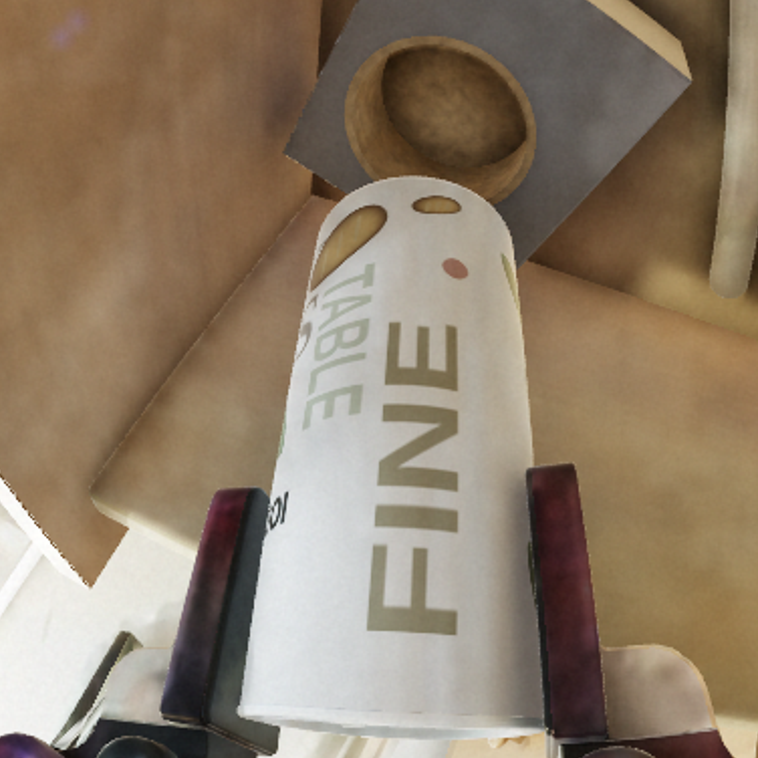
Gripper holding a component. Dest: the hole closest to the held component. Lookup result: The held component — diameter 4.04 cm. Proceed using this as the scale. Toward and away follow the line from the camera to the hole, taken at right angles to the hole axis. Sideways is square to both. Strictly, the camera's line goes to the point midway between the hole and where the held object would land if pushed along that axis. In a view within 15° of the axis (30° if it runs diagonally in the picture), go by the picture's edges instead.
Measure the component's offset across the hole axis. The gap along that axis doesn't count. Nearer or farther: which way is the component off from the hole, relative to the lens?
Farther

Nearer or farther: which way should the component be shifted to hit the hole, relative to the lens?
Nearer

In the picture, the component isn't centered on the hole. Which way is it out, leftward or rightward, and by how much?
Rightward, 8.3 mm

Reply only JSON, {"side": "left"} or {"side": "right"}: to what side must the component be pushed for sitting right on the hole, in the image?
{"side": "left"}

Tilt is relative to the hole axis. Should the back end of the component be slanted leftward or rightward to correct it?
It should be slanted leftward.

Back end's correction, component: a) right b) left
b
